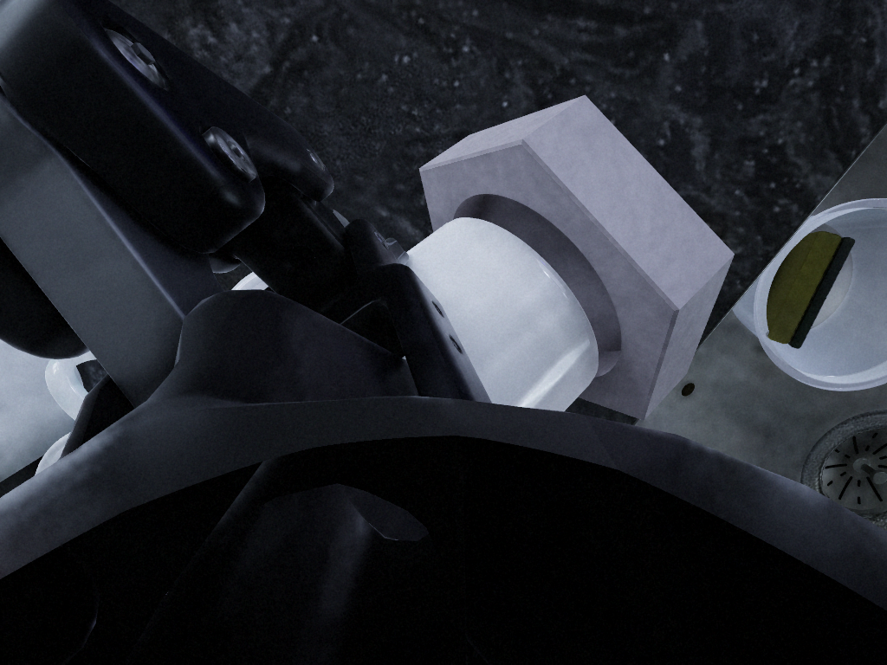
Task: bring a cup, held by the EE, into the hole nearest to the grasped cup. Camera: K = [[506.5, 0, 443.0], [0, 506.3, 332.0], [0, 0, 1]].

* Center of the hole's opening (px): (527, 292)
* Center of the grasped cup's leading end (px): (516, 303)
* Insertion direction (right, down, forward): [0.73, -0.60, 0.32]
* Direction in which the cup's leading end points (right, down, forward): [0.73, -0.62, 0.28]
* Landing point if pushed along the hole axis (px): (526, 295)
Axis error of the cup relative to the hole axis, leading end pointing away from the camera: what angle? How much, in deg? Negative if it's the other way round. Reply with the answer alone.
-3
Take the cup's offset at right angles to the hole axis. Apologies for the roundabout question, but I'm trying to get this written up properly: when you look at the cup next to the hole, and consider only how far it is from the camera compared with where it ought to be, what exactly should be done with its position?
Move it closer to the camera
